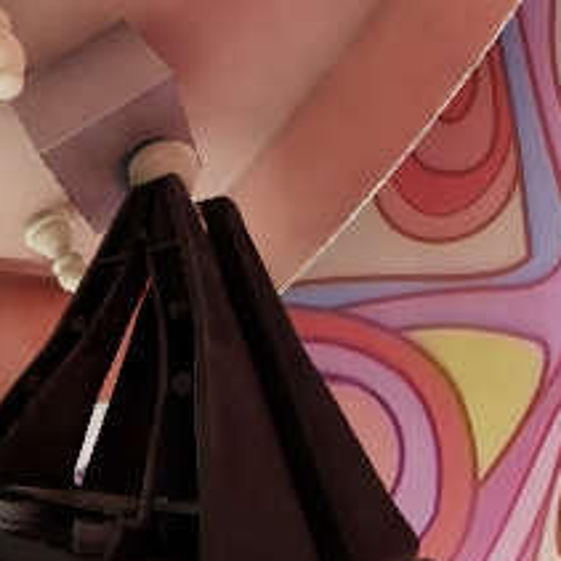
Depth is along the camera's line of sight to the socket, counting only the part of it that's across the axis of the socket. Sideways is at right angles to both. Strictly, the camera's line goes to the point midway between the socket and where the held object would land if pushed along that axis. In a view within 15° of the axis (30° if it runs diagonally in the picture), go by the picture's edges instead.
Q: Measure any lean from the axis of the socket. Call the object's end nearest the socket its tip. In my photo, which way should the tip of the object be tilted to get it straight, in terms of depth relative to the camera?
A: Toward the camera
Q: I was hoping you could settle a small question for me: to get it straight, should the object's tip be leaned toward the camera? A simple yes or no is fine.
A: Yes
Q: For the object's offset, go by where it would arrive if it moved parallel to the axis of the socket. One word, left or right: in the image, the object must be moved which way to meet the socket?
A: left
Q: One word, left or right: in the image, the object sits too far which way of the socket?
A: right
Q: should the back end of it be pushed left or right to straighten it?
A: right
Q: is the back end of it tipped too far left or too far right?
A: left
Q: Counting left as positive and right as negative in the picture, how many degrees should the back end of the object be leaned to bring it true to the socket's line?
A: -15°
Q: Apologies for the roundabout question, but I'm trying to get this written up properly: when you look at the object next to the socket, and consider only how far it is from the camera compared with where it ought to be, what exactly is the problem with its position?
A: It's too close to the camera
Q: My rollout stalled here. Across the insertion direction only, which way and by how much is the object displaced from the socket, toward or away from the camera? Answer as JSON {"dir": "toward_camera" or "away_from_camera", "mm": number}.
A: {"dir": "toward_camera", "mm": 3.7}
